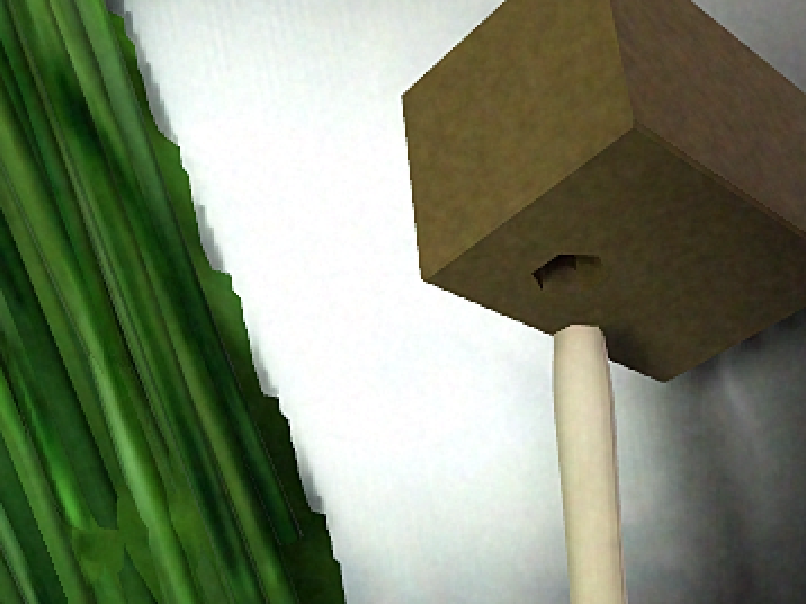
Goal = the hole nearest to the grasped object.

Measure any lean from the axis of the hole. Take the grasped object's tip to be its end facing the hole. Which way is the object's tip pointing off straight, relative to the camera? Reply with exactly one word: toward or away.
toward

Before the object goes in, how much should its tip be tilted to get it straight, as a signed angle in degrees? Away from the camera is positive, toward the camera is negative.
+4°

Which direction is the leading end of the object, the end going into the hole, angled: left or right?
right
